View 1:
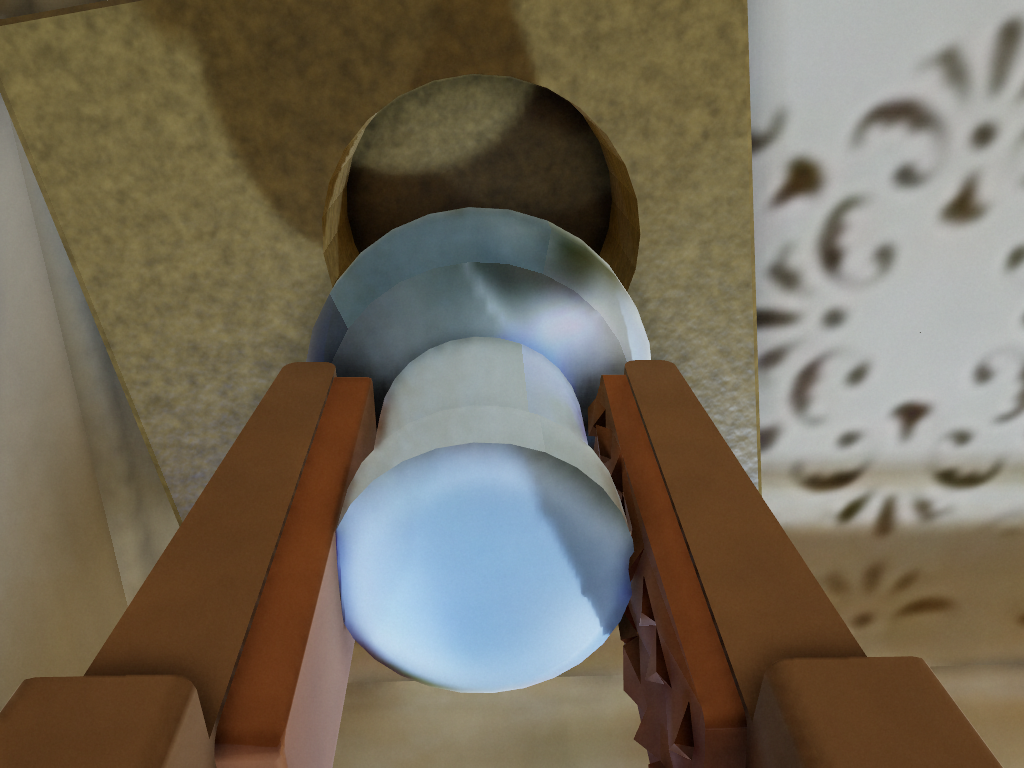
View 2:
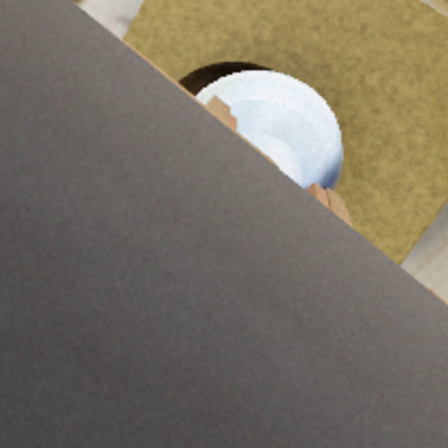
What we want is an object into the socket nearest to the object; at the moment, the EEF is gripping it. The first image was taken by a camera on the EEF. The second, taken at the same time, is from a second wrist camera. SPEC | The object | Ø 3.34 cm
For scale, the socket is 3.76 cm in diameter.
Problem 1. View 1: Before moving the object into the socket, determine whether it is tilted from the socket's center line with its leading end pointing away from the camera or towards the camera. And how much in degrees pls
1 degree away

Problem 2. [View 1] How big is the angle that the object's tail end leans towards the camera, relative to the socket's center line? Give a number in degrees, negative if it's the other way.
1

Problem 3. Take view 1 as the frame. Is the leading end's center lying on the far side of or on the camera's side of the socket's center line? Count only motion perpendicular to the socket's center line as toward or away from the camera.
Far side

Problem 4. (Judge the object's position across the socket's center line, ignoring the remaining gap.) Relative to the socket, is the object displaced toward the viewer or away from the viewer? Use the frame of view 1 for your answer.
Away from the viewer
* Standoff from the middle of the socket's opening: 18.8 mm

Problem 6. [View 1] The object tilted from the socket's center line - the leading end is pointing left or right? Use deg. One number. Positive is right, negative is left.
0
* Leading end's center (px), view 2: (258, 149)
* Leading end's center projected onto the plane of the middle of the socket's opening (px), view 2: (262, 117)

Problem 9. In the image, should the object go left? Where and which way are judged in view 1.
No
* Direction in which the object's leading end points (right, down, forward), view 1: [-0.04, -0.41, 0.91]
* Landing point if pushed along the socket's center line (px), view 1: (478, 311)
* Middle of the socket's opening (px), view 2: (235, 142)
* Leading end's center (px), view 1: (480, 373)
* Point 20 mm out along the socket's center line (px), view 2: (229, 178)
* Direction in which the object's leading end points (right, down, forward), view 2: [0.03, -0.39, 0.92]
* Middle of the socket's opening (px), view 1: (482, 244)

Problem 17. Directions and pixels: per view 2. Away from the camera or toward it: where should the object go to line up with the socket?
Away from it

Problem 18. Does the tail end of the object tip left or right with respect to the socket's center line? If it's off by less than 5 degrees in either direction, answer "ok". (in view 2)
ok
